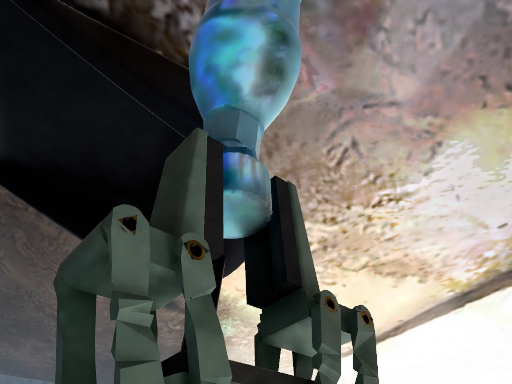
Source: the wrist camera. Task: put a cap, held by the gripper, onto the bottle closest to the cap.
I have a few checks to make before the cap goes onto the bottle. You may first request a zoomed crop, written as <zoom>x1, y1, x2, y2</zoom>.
<zoom>150, 80, 310, 240</zoom>
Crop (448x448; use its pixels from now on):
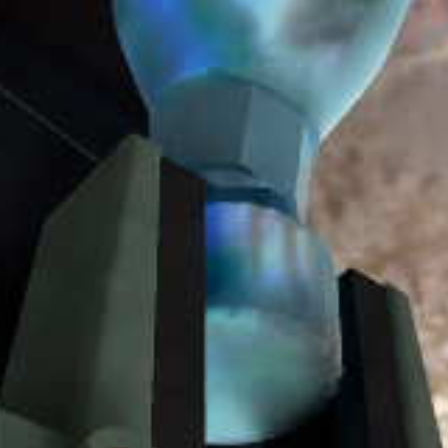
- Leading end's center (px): (227, 277)
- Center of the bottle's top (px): (219, 217)
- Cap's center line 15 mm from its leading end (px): (227, 357)
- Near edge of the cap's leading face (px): (240, 200)
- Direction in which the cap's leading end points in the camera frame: [-0.04, -0.76, 0.64]
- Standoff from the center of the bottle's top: 13.0 mm
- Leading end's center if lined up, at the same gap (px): (208, 284)
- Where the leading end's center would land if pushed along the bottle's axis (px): (238, 209)

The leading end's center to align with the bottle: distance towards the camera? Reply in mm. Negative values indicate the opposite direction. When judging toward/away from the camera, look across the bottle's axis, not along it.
-2.7

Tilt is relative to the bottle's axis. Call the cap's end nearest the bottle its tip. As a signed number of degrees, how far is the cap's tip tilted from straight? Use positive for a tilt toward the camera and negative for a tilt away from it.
-7°

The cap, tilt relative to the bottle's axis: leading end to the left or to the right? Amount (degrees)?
Left, 7°

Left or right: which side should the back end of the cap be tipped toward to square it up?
Left
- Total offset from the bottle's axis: 3.8 mm
